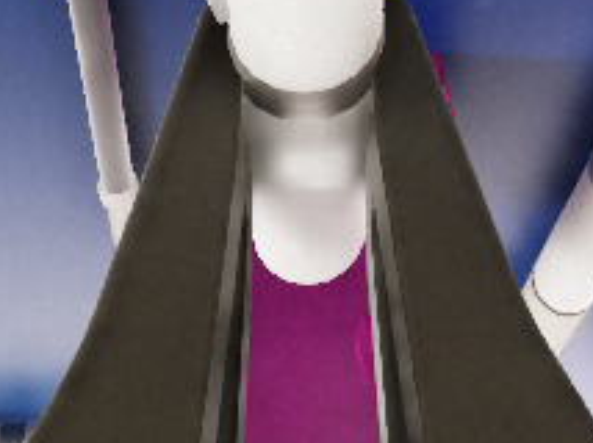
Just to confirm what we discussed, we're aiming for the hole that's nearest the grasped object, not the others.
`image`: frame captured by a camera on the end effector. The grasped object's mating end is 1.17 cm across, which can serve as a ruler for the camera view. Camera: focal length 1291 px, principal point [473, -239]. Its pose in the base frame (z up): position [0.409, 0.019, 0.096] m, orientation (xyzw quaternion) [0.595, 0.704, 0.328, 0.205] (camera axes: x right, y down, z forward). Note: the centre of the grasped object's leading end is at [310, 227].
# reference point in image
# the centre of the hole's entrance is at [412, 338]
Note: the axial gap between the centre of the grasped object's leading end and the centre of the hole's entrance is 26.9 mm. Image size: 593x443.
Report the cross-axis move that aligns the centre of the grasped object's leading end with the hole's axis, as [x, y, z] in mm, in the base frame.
[-2.0, 8.1, 1.9]
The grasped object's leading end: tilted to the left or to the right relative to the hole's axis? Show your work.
Leading end at [310, 227]
30 mm back along its center line: [305, 92]
If it were straight, that would be at [265, 69]
The difference has a component of 34.4 px to the right
At about 12.1 px/mm, that's 34.4 / 12.1 = 2.8 mm
Its back end leans asin(2.8 / 30) = 5° that way, so its leading end points to the left
Answer: Left
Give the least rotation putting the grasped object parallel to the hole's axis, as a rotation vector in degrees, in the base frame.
[1, -5, 6]
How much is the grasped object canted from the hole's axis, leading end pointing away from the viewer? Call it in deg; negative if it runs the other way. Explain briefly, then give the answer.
If it were straight, the grasped object would be seen about 26° from end-on
It's seen about 21° from end-on
Its back end leans 26 - 21 = 5° toward the viewer, so its leading end points away from the viewer
Answer: 5
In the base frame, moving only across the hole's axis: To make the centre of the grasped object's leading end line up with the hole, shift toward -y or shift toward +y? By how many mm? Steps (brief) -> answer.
Move to the right ≈ 7.9 mm, along [-0.24, 0.95, -0.18]
Move away from the viewer ≈ -3.4 mm, along [0.04, -0.17, -0.98]
y: 7.9 × 0.95 + -3.4 × -0.17 = 8.1 mm
Answer: +y, 8.1 mm
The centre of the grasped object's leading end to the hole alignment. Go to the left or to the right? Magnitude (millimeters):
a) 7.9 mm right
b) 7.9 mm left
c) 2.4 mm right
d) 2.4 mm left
a
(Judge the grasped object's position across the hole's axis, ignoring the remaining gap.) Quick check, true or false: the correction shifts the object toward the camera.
True
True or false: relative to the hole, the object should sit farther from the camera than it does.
False
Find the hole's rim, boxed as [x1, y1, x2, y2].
[355, 282, 468, 398]
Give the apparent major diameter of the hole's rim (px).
119 px
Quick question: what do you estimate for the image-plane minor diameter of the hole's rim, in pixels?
111 px
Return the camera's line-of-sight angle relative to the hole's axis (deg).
21°
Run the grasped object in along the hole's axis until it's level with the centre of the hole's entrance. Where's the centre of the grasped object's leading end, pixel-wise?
[339, 330]
